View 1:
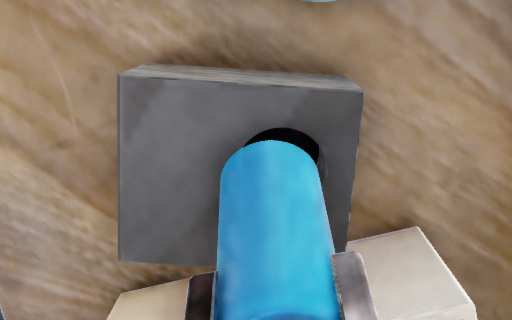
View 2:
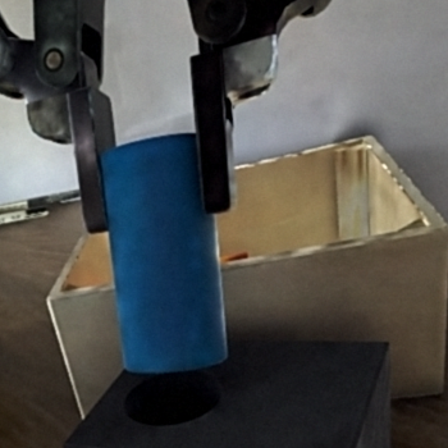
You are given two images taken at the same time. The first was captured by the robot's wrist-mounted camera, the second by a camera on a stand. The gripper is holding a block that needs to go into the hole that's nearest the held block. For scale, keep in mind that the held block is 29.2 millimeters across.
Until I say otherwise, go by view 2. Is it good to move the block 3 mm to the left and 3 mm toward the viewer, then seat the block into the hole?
No. That move goes the wrong way. Swing the block's rear end 6° to the left and 20° toward the viewer, pivoting on its leading end. Shift the block 3 mm to the left and 3 mm away from the viewer. Then push it straight in.
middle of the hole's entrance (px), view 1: [281, 172]
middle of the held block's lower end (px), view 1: [269, 180]
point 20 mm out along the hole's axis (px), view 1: [283, 193]
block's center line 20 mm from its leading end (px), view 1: [273, 226]
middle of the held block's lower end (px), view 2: [175, 363]
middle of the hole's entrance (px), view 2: [172, 396]
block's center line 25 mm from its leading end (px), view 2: [166, 276]
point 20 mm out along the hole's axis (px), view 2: [159, 339]
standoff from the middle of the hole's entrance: 13 mm
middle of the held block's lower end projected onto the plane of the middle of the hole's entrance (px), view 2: [182, 399]
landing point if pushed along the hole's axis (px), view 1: [269, 168]
